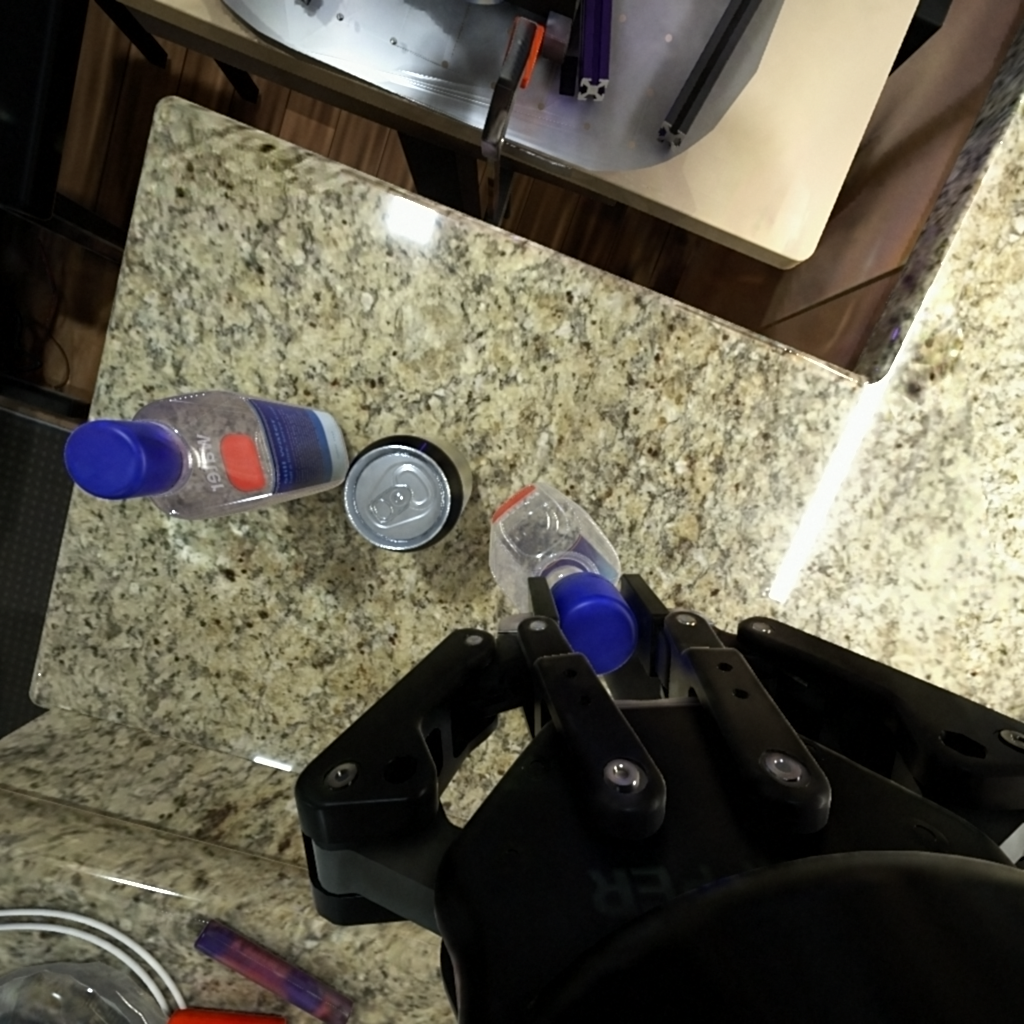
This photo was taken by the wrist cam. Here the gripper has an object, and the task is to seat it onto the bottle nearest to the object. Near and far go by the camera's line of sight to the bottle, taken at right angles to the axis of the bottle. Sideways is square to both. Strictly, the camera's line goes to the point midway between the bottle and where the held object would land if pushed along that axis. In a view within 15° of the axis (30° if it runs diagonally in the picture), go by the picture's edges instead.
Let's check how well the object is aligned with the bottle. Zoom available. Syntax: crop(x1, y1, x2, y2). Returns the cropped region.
crop(530, 520, 680, 670)
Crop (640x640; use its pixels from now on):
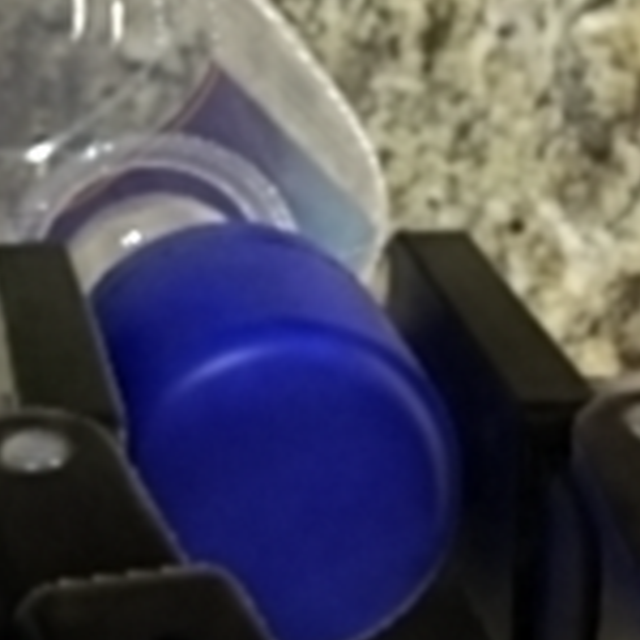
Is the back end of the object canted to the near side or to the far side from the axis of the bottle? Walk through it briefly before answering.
Leading end at (222, 378)
20 mm back along its center line: (274, 487)
If it were straight, that would be at (272, 472)
The difference has a component of 14.9 px to the far side
At about 11.69 px/mm, that's 14.9 / 11.69 = 1.3 mm
Its back end leans asin(1.3 / 20) = 4° that way, so its leading end points to the near side
So: Far side
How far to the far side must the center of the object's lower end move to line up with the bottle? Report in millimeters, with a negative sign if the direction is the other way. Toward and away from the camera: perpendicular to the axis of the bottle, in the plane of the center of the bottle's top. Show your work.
Leading end at (222, 378), bottle at (182, 346)
Gap along the axis ≈ 11.8 mm
Pushed straight on, it lands at (198, 332)
Its miss has a component of 5.1 px to the near side
Scale that way ≈ 9.77 px/mm
Offset = 5.1 / 9.77 = 0.5 mm
So: 0.5
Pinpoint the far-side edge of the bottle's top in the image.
(238, 456)
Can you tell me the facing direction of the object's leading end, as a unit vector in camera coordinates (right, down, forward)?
[-0.05, -0.22, 0.97]
